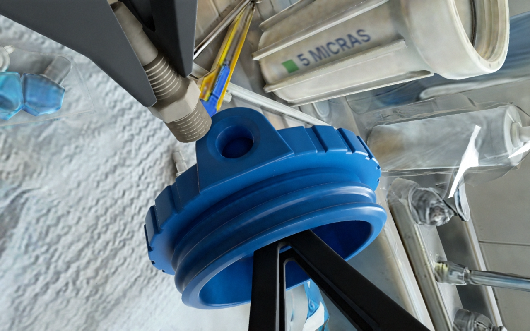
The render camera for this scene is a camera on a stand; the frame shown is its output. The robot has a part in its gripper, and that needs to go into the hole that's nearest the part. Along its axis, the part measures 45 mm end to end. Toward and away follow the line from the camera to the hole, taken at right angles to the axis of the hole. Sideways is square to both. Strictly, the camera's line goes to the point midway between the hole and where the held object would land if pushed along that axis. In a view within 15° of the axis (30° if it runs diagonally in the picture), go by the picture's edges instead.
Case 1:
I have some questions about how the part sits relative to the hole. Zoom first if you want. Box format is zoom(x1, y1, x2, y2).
zoom(70, 10, 320, 260)
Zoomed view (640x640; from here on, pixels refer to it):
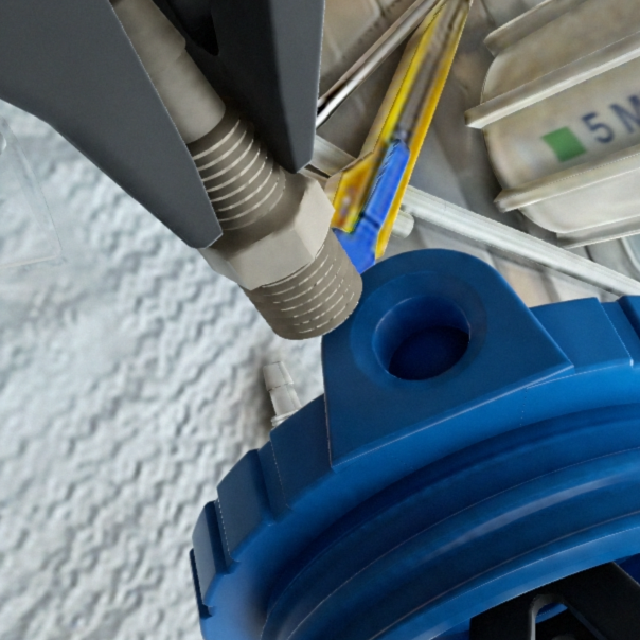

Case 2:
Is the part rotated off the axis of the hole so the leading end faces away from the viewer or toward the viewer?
Toward

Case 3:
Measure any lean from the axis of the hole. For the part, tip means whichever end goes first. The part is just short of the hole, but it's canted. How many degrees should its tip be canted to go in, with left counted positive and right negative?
+4°

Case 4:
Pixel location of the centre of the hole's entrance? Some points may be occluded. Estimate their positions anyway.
[417, 329]

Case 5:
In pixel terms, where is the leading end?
[317, 304]

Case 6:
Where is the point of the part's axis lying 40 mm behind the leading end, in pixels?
[133, 35]

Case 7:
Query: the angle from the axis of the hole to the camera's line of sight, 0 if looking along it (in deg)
35°

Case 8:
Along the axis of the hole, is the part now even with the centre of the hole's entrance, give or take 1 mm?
No

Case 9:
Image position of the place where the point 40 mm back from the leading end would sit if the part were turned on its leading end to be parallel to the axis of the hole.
[176, 69]

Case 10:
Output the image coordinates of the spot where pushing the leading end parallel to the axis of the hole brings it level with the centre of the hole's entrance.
[337, 337]
